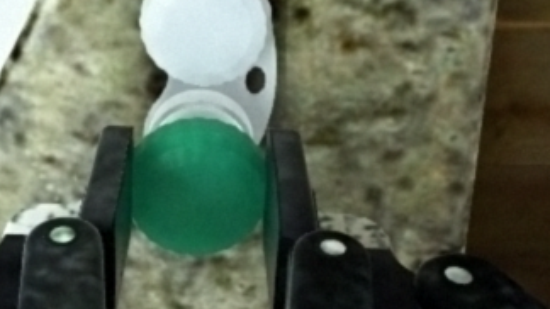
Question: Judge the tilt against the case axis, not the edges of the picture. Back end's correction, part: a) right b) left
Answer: b
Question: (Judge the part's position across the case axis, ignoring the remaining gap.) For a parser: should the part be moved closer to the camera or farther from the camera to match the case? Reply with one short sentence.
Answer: It should be moved farther from the camera.
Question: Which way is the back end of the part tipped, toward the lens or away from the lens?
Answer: Away from the lens
